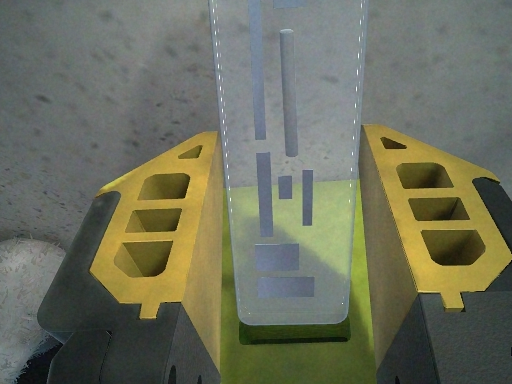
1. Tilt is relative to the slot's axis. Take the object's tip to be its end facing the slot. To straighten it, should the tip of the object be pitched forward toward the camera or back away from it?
The tip should be pitched back away from the camera.
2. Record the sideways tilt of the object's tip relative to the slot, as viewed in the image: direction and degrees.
Left, 8°
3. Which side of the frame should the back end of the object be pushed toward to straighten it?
Left
